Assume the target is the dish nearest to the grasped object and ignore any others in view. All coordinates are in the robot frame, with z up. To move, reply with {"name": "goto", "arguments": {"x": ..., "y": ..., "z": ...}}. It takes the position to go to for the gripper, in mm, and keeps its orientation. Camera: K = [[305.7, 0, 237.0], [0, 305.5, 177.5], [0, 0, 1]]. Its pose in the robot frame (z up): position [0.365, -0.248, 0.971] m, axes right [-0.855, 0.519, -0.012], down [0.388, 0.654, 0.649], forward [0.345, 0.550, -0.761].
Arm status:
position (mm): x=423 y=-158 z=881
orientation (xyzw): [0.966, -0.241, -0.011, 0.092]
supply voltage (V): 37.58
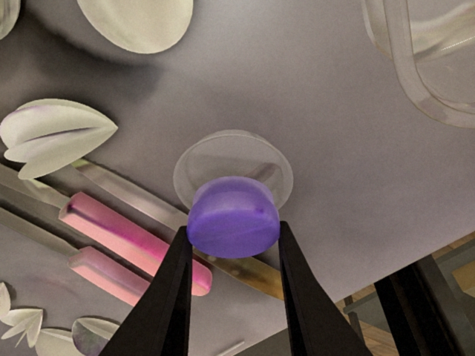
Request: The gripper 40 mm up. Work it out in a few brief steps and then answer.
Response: Now at x=423 y=-158 z=881
Move by x=0 y=0 z=40
x: 423 + 0 = 423
y: -158 + 0 = -158
z: 881 + 40 = 921
Answer: {"name": "goto", "arguments": {"x": 423, "y": -158, "z": 921}}

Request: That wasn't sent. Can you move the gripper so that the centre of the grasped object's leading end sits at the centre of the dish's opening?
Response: {"name": "goto", "arguments": {"x": 423, "y": -158, "z": 868}}
